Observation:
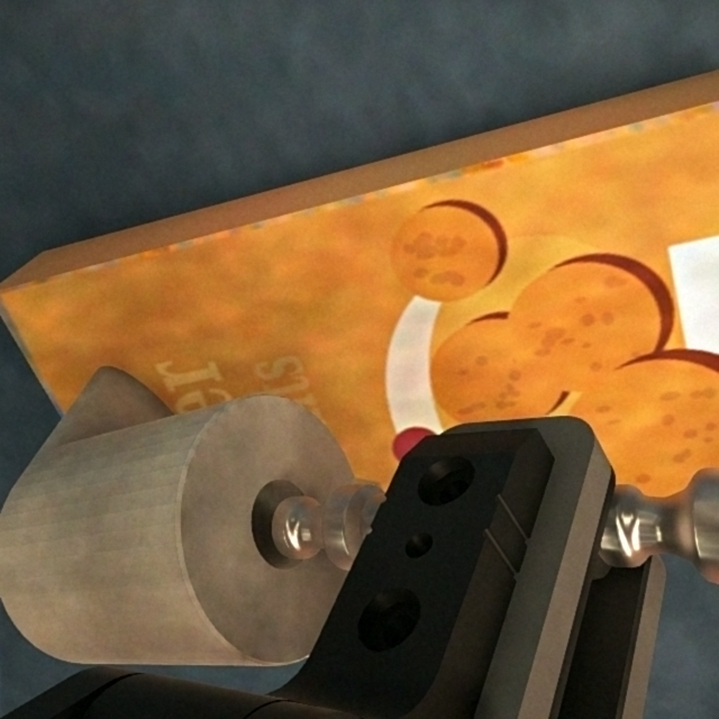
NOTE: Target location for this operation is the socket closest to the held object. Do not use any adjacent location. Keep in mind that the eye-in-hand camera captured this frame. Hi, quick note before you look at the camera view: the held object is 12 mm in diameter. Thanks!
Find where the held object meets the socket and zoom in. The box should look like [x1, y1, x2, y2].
[240, 460, 440, 660]
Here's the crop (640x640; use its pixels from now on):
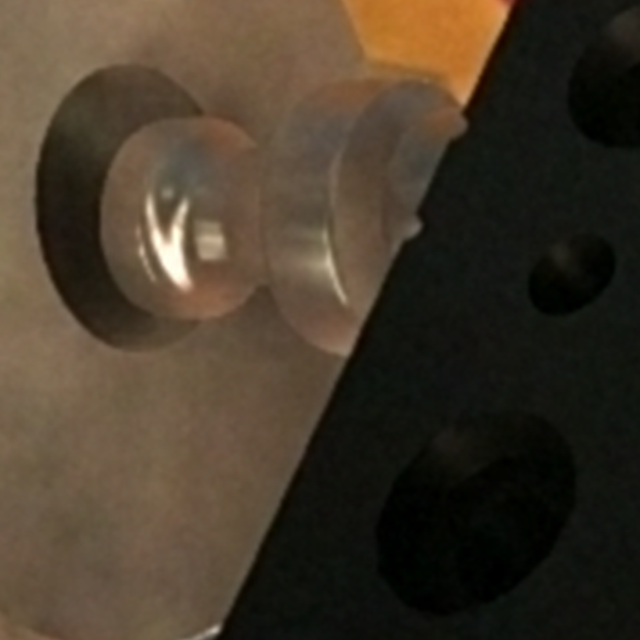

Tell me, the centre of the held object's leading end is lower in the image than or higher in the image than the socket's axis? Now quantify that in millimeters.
Lower, 0.6 mm

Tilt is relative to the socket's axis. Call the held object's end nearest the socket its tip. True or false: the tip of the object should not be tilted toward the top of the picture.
True

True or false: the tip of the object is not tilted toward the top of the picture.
False

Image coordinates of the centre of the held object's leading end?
(149, 217)

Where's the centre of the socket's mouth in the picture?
(137, 206)

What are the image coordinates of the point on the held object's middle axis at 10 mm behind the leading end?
(313, 216)

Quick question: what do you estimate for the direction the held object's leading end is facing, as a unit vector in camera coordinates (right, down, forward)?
[-0.78, 0.13, 0.61]

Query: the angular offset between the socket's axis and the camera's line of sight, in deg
47 degrees

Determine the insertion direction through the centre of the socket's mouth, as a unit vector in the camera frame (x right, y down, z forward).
[-0.78, 0.21, 0.59]

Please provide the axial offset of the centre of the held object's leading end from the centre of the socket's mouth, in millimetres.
0.6 mm

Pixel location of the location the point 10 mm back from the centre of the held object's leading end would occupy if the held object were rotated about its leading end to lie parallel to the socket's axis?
(312, 196)

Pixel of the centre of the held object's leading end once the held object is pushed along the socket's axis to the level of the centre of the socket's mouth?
(140, 218)

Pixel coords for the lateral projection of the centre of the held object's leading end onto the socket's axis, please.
(146, 204)
